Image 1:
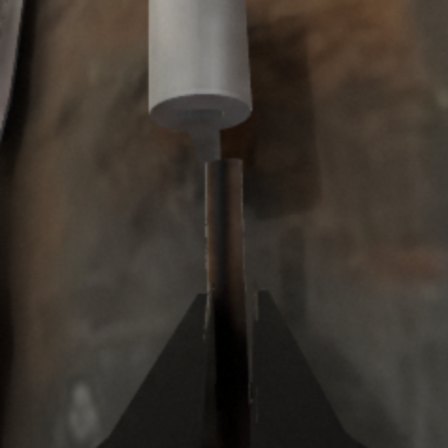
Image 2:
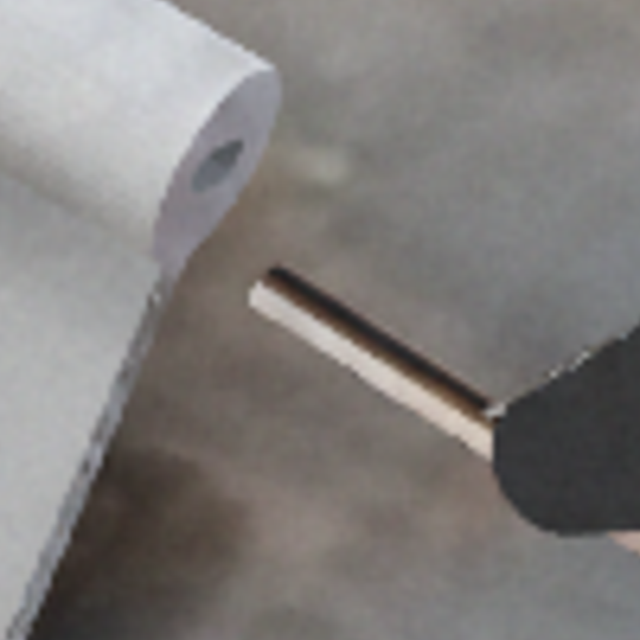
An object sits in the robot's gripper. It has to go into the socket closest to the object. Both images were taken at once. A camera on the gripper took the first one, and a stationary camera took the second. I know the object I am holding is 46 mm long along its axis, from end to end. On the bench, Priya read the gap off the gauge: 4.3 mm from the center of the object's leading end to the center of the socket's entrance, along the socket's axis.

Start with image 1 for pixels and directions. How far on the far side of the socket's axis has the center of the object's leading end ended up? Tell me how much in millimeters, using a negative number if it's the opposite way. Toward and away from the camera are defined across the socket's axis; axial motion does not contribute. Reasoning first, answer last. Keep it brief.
Image 1: leading end at (223, 160), socket at (200, 114)
Image 2: leading end at (264, 281), socket at (216, 167)
Let g be the gap along the axis, d the offset away from image 1's camera, and s the offset to the right in image 1
s ≈ 2.6 mm
In image 1 it looks 6.0 mm out along the axis: 0.93 g + 0.37 d - 0.01 s = 6.0
In image 2 it looks 4.1 mm across the axis (down is positive): 0.92 d - 0.39 s = 4.1
Solving: g = 4.3 mm, d = 5.6 mm
Final answer: 5.6
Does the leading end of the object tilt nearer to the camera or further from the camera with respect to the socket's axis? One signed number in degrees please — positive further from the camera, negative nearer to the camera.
-2
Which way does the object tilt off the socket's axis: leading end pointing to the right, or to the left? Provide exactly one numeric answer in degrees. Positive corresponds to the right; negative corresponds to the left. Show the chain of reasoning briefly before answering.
Leading end at (223, 160)
30 mm back along its center line: (233, 421)
If it were straight, that would be at (234, 421)
The difference has a component of 1.3 px to the left
At about 9.06 px/mm, that's 1.3 / 9.06 = 0.1 mm
Its rear end leans asin(0.1 / 30) = 0° that way
Final answer: 0
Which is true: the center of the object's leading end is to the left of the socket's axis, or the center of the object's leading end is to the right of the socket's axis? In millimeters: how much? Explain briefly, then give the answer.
Leading end at (223, 160), socket at (200, 114)
Gap along the axis ≈ 4.3 mm
Pushed straight in, it lands at (221, 129)
Its miss has a component of 20.7 px to the right
Scale that way ≈ 7.95 px/mm
Offset = 20.7 / 7.95 = 2.6 mm
Final answer: right, 2.6 mm
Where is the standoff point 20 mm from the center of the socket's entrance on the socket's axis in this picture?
(205, 282)
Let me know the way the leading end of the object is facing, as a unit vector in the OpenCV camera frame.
[-0.03, -0.93, 0.37]
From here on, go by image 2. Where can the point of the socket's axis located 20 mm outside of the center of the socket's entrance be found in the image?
(523, 348)
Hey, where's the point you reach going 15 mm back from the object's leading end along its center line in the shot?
(488, 423)
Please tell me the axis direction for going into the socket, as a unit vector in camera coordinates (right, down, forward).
[-0.85, -0.50, 0.16]
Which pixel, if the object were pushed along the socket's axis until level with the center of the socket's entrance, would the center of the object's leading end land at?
(200, 243)
